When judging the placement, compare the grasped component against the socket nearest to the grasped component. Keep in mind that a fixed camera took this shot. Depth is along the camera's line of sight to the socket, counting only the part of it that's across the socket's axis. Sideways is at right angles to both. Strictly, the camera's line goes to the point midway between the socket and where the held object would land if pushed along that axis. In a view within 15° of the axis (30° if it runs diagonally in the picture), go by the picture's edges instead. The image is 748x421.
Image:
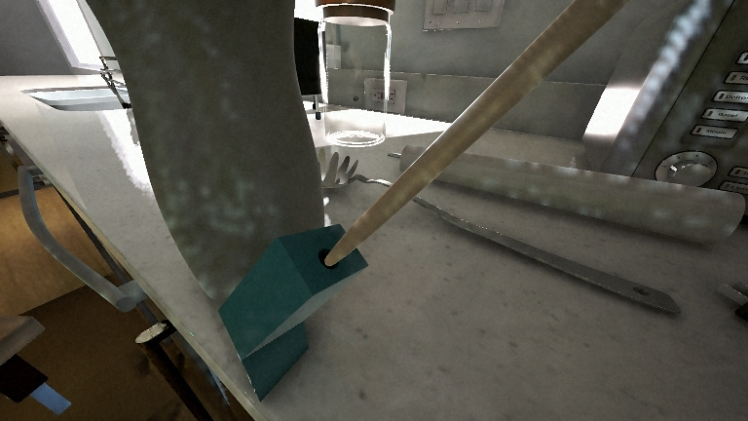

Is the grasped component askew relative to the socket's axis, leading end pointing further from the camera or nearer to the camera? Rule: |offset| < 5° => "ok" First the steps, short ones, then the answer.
If it were straight, the grasped component would be seen about 48° from end-on
It's seen about 49° from end-on
Its tail end leans 49 - 48 = 1° further from the camera, so its leading end points nearer to the camera
Answer: ok
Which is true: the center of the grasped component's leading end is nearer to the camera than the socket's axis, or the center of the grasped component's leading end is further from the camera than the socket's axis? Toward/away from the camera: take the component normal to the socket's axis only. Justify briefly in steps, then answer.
Leading end at (327, 263), socket at (328, 258)
Gap along the axis ≈ 7.2 mm
Pushed straight in, it lands at (313, 276)
Its miss has a component of 23.6 px nearer to the camera
Scale that way ≈ 2.34 px/mm
Offset = 23.6 / 2.34 = 10.1 mm
Answer: Nearer
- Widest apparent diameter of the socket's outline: 24 px
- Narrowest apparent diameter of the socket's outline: 16 px
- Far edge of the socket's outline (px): (334, 253)
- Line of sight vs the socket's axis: 49°
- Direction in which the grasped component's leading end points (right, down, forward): [-0.65, 0.63, 0.43]
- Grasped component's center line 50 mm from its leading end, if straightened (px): (475, 119)
